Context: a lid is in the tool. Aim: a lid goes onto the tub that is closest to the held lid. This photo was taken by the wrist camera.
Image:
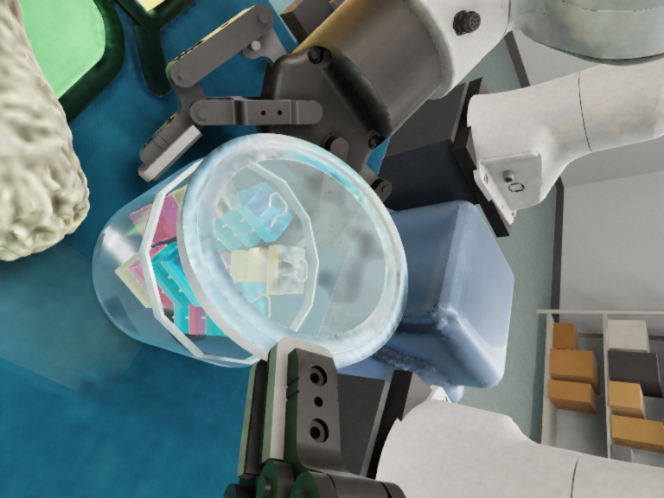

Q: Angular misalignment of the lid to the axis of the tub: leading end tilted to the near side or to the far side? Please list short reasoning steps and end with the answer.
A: Leading end at [303, 246]
10 mm back along its center line: [315, 235]
If it were straight, that would be at [321, 243]
The difference has a component of 2.8 px to the near side
At about 1.62 px/mm, that's 2.8 / 1.62 = 1.7 mm
Its back end leans asin(1.7 / 10) = 10° that way, so its leading end points to the far side
=> Far side

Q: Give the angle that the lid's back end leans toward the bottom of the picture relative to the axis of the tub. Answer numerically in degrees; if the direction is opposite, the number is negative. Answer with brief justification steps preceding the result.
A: Leading end at [303, 246]
10 mm back along its center line: [315, 235]
If it were straight, that would be at [321, 243]
The difference has a component of 8.4 px toward the top of the picture
At about 2.43 px/mm, that's 8.4 / 2.43 = 3.5 mm
Its back end leans asin(3.5 / 10) = 20° that way, so its leading end points toward the bottom of the picture
=> -20

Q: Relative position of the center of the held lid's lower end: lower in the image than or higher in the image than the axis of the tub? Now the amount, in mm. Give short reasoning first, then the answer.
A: Leading end at [303, 246], tub at [249, 258]
Gap along the axis ≈ 30.9 mm
Pushed straight on, it lands at [257, 252]
Its miss has a component of 4.6 px toward the top of the picture
Scale that way ≈ 2.11 px/mm
Offset = 4.6 / 2.11 = 2.2 mm
=> 2.2 mm higher

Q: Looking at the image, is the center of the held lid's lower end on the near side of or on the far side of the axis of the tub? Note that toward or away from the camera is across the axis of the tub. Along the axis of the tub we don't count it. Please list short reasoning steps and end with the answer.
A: Leading end at [303, 246], tub at [249, 258]
Gap along the axis ≈ 30.9 mm
Pushed straight on, it lands at [257, 252]
Its miss has a component of 8.6 px to the far side
Scale that way ≈ 1.68 px/mm
Offset = 8.6 / 1.68 = 5.1 mm
=> Far side

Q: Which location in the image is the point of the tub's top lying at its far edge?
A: [318, 248]

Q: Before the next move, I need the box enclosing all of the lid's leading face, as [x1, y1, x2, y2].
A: [176, 143, 397, 371]

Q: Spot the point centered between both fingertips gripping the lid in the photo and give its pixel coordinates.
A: [291, 376]

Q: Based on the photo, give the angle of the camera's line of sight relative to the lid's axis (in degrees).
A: 40

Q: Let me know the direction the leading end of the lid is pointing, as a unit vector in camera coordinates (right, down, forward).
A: [-0.54, 0.41, 0.73]

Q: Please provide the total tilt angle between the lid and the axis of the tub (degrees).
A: 23
